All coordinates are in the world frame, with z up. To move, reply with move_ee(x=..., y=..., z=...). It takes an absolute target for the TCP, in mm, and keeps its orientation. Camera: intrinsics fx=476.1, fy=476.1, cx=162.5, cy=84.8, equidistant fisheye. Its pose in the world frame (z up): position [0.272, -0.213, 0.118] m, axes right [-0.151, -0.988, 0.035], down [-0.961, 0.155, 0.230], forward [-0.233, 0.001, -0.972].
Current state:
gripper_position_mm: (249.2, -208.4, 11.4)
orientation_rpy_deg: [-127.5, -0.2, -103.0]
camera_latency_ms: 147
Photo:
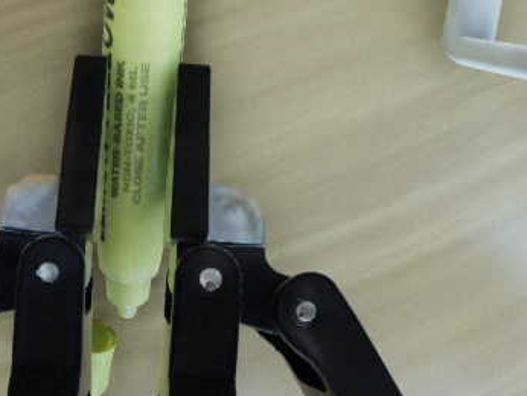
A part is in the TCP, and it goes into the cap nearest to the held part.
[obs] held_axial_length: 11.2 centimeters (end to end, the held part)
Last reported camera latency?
147 ms

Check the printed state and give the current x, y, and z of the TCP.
(249.2, -208.4, 11.4)
